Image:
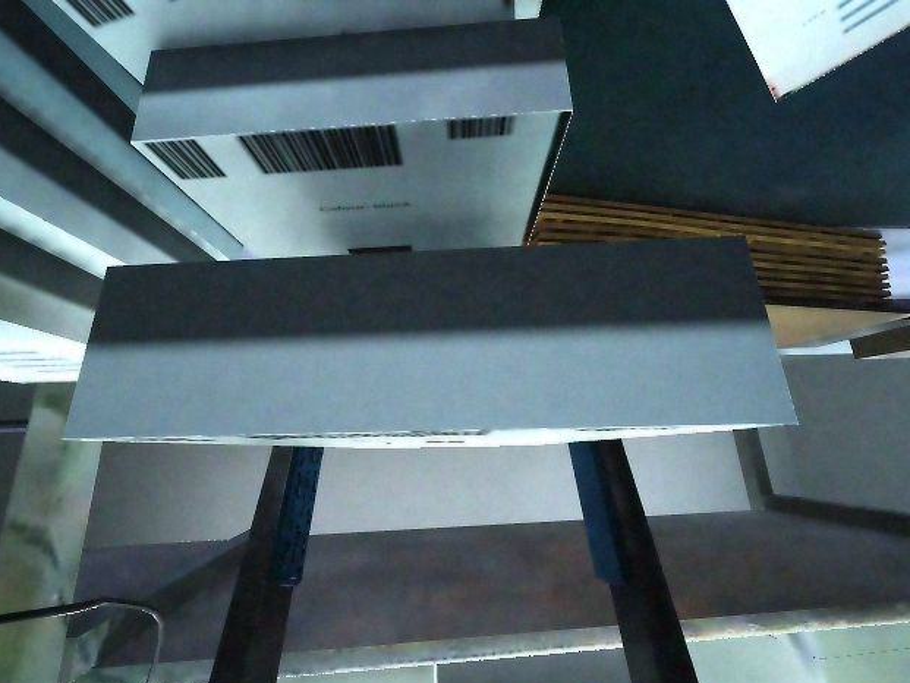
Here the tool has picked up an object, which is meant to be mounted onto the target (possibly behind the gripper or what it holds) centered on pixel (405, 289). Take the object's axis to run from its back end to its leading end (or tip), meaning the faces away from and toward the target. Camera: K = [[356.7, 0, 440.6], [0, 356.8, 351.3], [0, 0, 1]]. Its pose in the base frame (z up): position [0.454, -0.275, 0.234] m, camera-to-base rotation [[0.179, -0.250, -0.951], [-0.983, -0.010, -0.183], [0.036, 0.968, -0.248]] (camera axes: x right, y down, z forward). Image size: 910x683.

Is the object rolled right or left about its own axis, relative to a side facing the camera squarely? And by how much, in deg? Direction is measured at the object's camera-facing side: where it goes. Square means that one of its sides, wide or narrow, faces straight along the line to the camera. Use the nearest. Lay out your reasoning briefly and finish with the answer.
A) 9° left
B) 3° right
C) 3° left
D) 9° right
Across its leading end, its midline runs from (317, 375) to (573, 367)
Square to the camera, that would run from (314, 373) to (570, 368)
So it's rolled about 3° left
Answer: C
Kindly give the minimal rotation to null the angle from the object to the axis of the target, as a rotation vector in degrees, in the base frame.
[1, -1, 0]
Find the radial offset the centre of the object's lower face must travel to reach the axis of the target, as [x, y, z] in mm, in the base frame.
[-15.0, 11.1, 0.0]
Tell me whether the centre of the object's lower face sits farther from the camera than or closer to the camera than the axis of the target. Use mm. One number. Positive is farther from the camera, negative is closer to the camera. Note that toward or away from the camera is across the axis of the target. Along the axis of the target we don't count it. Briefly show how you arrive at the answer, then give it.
Leading end at (442, 371), target at (405, 289)
Gap along the axis ≈ 36.2 mm
Pushed straight on, it lands at (439, 274)
Its miss has a component of 15.1 px closer to the camera
Scale that way ≈ 1.14 px/mm
Offset = 15.1 / 1.14 = 13.2 mm
Answer: -13.2
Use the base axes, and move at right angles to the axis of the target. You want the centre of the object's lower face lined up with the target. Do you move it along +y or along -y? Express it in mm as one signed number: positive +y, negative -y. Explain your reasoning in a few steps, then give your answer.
Move right ≈ -13.1 mm, along [0.14, -0.99, 0.00]
Move farther from the camera ≈ 13.3 mm, along [-0.99, -0.14, 0.00]
y: -13.1 × -0.99 + 13.3 × -0.14 = 11.1 mm
Answer: 11.1
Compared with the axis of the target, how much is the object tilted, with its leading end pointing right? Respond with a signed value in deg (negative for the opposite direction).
1
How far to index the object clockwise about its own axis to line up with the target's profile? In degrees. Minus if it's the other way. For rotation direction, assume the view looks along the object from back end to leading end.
0
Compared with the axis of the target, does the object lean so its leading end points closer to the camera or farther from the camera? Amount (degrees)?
farther, 1°
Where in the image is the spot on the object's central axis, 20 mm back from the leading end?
(443, 431)
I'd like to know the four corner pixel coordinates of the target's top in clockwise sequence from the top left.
(124, 142), (576, 106), (497, 338), (353, 345)
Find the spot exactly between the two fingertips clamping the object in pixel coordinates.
(443, 399)
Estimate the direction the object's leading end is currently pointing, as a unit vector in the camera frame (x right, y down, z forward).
[-0.02, -0.96, 0.27]
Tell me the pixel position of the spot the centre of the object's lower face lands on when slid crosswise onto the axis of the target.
(406, 379)
